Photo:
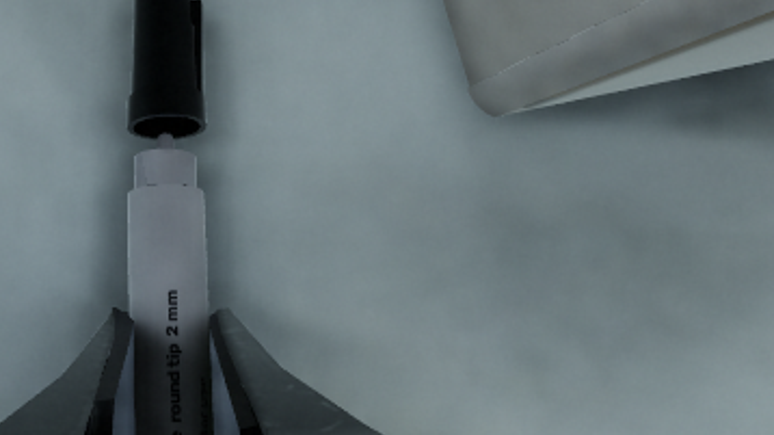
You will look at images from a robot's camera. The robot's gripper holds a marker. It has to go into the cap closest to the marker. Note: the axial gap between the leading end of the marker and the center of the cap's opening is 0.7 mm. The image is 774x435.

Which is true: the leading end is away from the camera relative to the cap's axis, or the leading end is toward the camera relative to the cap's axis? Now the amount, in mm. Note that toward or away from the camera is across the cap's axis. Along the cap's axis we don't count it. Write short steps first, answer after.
Leading end at (165, 133), cap at (166, 127)
Gap along the axis ≈ 0.7 mm
Pushed straight in, it lands at (165, 130)
Its miss has a component of 2.4 px away from the camera
Scale that way ≈ 1.56 px/mm
Offset = 2.4 / 1.56 = 1.5 mm
Answer: 1.5 mm away
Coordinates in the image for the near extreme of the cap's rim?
(166, 116)
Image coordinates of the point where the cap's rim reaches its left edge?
(133, 128)
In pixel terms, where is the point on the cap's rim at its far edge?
(167, 138)
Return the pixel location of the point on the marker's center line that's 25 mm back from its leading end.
(168, 252)
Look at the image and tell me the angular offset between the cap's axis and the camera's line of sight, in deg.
71
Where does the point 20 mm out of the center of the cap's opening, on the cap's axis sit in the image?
(169, 222)
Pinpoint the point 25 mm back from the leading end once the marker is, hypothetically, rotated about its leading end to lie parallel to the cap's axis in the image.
(168, 252)
